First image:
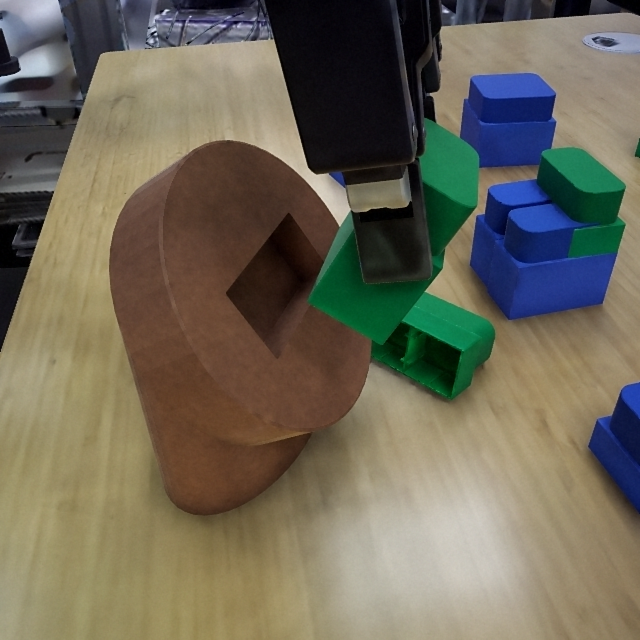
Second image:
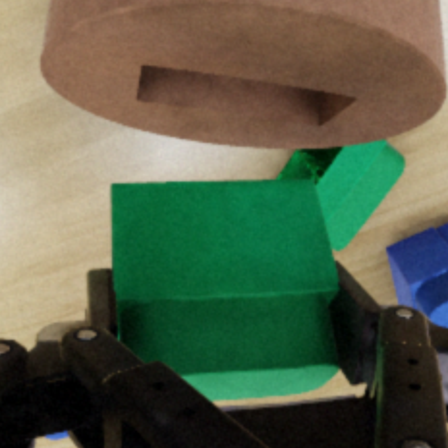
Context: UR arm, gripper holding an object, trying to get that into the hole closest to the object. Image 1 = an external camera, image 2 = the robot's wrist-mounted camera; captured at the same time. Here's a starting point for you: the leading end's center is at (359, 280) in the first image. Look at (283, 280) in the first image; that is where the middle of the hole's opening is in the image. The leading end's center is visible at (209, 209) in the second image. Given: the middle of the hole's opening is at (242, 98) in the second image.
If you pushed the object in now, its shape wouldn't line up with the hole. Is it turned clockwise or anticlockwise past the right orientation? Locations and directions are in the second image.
It's turned anticlockwise past it.

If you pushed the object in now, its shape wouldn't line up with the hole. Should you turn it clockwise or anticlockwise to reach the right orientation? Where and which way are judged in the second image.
Turn it clockwise.

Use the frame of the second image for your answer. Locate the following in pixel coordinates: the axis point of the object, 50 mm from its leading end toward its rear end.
(227, 359)

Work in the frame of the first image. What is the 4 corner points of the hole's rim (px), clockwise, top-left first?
(288, 211), (330, 270), (277, 359), (225, 293)

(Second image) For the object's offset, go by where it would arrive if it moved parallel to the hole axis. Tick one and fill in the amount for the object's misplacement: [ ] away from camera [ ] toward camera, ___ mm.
Away from camera, 9.3 mm

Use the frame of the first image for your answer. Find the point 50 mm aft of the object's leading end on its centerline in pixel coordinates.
(431, 177)

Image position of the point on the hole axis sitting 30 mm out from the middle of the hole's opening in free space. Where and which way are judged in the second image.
(235, 191)

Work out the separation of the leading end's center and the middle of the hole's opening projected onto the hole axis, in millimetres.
34.9 mm

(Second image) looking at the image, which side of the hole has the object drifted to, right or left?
left

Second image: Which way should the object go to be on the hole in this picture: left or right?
right

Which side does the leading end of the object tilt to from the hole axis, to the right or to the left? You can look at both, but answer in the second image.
left

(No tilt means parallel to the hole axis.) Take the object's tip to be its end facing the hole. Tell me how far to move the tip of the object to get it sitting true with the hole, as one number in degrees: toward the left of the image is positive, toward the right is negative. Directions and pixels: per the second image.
-12°

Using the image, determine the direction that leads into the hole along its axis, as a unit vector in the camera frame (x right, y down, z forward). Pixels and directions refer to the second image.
[0.13, -0.99, 0.12]

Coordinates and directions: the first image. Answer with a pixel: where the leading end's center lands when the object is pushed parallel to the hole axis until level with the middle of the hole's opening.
(292, 307)

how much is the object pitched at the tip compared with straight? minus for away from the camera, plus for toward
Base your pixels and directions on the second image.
-26°

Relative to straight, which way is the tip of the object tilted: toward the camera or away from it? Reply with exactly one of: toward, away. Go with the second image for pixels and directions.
away

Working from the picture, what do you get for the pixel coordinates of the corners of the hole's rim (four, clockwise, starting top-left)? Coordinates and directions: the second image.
(141, 64), (359, 98), (320, 126), (136, 100)

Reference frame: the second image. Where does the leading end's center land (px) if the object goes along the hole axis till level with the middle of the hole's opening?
(218, 105)

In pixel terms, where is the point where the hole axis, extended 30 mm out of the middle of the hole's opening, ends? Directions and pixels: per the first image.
(339, 256)
